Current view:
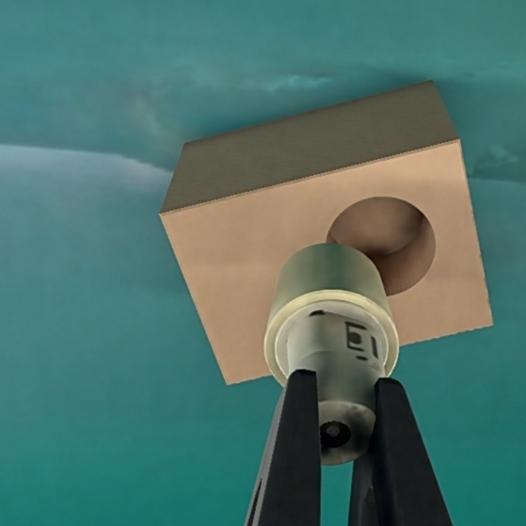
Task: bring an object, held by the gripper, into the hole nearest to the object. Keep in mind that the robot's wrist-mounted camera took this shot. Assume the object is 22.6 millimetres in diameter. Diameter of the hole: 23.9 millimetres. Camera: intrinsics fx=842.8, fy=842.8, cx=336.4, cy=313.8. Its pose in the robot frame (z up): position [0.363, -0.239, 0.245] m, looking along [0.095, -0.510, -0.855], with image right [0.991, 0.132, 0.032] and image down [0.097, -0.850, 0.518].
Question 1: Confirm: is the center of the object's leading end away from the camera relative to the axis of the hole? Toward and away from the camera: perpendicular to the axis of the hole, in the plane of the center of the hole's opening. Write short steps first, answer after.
Leading end at (328, 290), hole at (380, 248)
Gap along the axis ≈ 25.5 mm
Pushed straight in, it lands at (326, 230)
Its miss has a component of 23.9 px toward the camera
Scale that way ≈ 4.25 px/mm
Offset = 23.9 / 4.25 = 5.6 mm
So: no
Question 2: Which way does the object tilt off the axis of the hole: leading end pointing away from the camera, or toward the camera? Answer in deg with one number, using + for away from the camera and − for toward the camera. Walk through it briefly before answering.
If it were straight, the object would be seen about 30° from end-on
It's seen about 30° from end-on
Its back end leans 30 - 30 = 0°
So: 0
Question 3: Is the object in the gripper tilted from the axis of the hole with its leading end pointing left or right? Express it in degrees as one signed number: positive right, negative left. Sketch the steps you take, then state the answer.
Leading end at (328, 290)
30 mm back along its center line: (333, 388)
If it were straight, that would be at (333, 386)
The difference has a component of 0.3 px left
At about 6.5 px/mm, that's 0.3 / 6.5 = 0.0 mm
Its back end leans asin(0.0 / 30) = 0° that way
So: 0
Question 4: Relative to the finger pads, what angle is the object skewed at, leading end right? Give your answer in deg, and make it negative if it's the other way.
3
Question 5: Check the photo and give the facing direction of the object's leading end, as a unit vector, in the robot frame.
[0.00, 0.01, -1.00]
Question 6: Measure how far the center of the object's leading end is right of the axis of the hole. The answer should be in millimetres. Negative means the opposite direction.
-11.1
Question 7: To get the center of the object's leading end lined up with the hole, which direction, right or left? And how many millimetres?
right, 11.1 mm
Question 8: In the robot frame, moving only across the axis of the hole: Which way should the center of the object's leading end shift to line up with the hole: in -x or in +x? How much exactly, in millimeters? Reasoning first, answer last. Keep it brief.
Move right ≈ 11.1 mm, along [0.97, 0.24, 0.00]
Move away from the camera ≈ 5.6 mm, along [0.24, -0.97, 0.00]
x: 11.1 × 0.97 + 5.6 × 0.24 = 12.1 mm
So: +x, 12.1 mm
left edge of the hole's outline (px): (324, 254)
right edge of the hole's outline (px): (436, 242)
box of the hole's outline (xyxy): [325, 196, 435, 296]
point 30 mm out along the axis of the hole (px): (393, 322)
